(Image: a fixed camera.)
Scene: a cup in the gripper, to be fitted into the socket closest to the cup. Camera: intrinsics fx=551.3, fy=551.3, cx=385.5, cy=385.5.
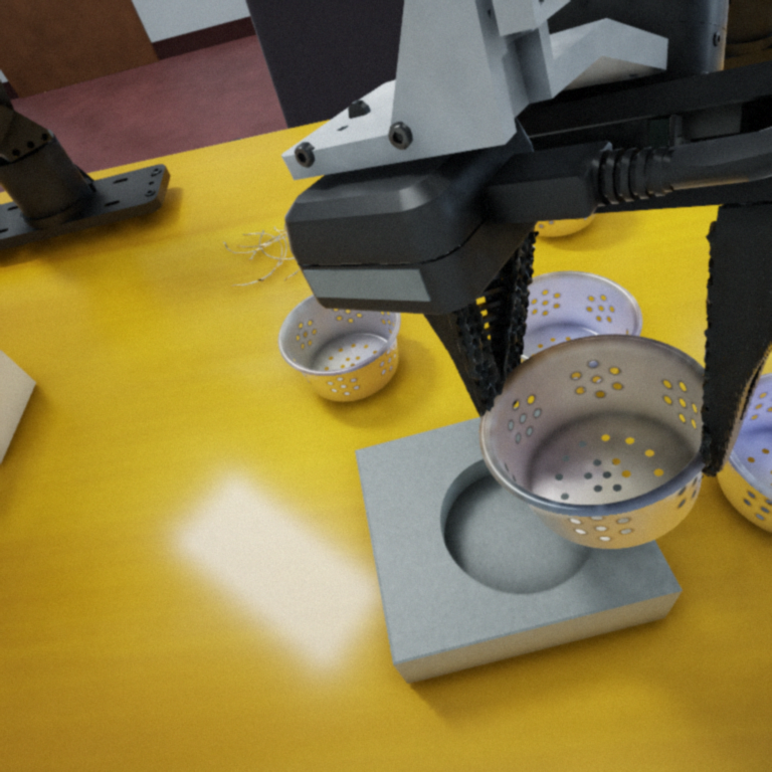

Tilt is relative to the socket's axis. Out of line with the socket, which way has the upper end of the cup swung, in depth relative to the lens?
Away from the lens
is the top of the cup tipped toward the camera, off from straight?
no
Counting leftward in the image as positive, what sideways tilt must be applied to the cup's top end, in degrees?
-15°
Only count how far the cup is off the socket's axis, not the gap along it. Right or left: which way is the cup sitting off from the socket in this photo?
right
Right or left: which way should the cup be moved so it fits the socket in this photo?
left
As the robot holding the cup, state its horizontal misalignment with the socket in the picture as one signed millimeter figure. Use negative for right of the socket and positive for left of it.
-32.4 mm
